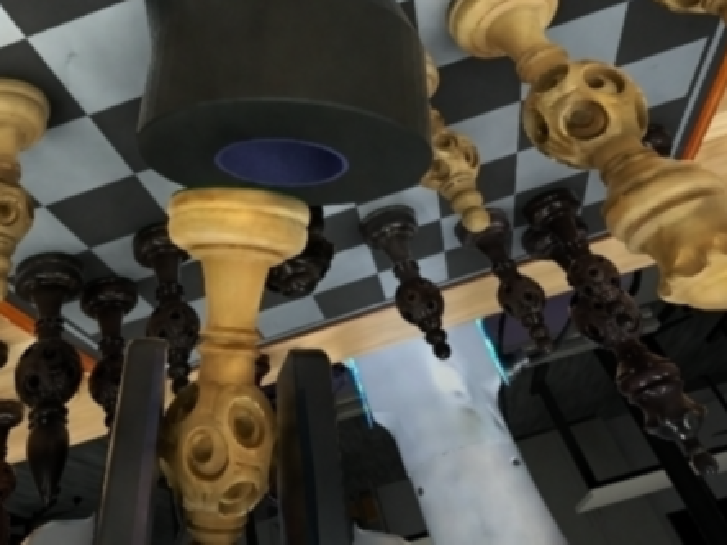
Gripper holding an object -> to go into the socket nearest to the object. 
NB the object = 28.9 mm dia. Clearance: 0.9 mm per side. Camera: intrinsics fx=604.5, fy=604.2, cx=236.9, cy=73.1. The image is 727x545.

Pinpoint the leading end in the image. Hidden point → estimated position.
(239, 202)
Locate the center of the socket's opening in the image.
(280, 164)
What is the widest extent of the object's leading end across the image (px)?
140
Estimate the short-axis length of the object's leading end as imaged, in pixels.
33
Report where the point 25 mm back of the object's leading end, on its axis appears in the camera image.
(231, 333)
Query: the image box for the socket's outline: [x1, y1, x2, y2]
[220, 141, 343, 184]
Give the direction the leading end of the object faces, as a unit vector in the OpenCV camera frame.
[0.07, -0.90, 0.43]
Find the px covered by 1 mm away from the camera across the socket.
1.4
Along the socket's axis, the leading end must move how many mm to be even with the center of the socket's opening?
17 mm
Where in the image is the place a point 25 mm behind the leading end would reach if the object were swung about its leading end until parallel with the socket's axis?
(229, 333)
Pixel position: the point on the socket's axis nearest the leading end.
(277, 231)
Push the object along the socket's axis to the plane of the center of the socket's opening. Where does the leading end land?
(245, 126)
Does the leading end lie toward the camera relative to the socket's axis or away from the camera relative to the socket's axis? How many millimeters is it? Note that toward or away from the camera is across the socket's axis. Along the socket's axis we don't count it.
22 mm toward
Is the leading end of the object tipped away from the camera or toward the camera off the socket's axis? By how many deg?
3.1° toward
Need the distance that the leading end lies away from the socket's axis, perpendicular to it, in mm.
24
